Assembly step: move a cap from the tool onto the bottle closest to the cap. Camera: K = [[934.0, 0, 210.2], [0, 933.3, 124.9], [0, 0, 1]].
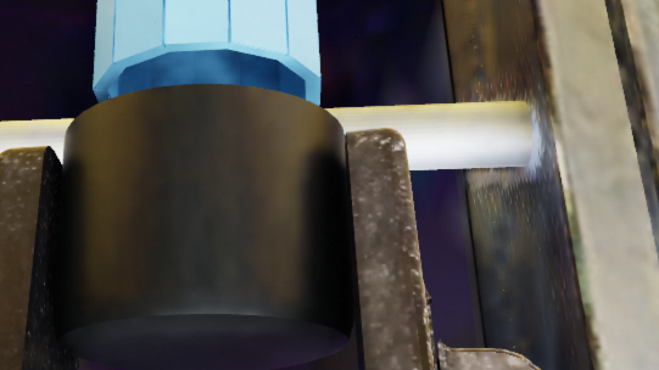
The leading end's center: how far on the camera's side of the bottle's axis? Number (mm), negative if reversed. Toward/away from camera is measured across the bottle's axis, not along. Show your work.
Leading end at (204, 144), bottle at (208, 98)
Gap along the axis ≈ 7.7 mm
Pushed straight on, it lands at (204, 93)
Its miss has a component of 4.9 px closer to the camera
Scale that way ≈ 3.17 px/mm
Offset = 4.9 / 3.17 = 1.5 mm
Answer: +1.5
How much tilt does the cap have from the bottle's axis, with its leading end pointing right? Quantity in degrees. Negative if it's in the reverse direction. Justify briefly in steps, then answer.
Leading end at (204, 144)
20 mm back along its center line: (206, 290)
If it were straight, that would be at (205, 290)
The difference has a component of 1.2 px right
At about 7.94 px/mm, that's 1.2 / 7.94 = 0.2 mm
Its back end leans asin(0.2 / 20) = 1° that way, so its leading end points left
Answer: -1
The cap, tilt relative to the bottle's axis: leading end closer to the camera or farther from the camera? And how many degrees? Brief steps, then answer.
If it were straight, the cap would be seen about 67° from end-on
It's seen about 67° from end-on
Its back end leans 67 - 67 = 0°
Answer: 0 degrees
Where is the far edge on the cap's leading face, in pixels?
(205, 191)
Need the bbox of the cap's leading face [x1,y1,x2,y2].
[64, 83, 343, 190]
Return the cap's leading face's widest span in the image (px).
279 px
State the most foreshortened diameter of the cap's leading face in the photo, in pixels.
107 px
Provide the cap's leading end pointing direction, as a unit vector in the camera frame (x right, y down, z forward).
[-0.01, -0.92, 0.40]
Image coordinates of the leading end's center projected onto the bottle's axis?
(208, 148)
